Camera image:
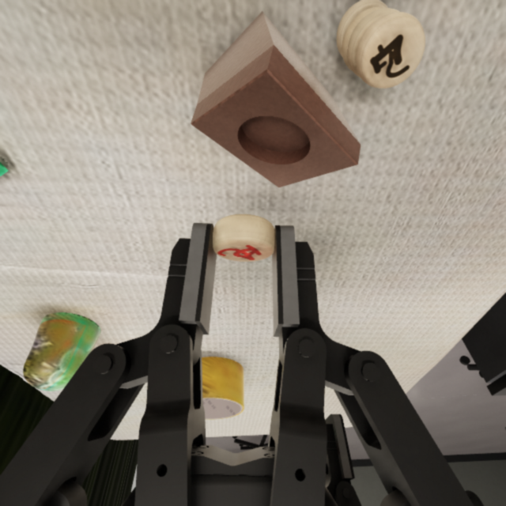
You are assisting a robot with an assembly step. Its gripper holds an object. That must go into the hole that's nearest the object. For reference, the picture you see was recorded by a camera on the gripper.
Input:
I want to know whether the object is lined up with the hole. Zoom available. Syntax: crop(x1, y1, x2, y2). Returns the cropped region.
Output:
crop(160, 70, 360, 270)
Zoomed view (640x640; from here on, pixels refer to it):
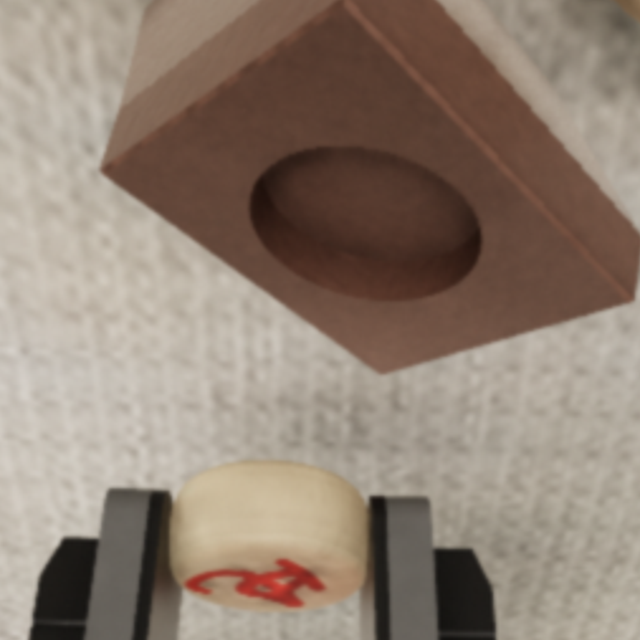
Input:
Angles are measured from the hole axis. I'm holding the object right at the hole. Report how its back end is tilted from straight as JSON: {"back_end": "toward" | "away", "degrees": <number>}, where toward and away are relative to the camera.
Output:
{"back_end": "toward", "degrees": 6}
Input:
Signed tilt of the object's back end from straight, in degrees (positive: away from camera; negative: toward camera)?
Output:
-6°
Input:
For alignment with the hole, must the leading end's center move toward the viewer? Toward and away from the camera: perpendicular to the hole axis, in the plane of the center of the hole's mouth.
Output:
yes
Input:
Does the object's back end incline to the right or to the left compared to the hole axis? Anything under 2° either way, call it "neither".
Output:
right
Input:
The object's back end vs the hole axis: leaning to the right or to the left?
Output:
right
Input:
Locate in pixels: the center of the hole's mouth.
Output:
(363, 232)
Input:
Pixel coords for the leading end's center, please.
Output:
(271, 499)
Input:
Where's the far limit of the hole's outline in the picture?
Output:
(347, 295)
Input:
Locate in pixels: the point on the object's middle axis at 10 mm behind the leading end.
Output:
(268, 574)
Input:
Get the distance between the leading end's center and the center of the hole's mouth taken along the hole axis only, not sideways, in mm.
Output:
36.6
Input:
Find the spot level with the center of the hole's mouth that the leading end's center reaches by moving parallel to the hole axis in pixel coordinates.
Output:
(332, 251)
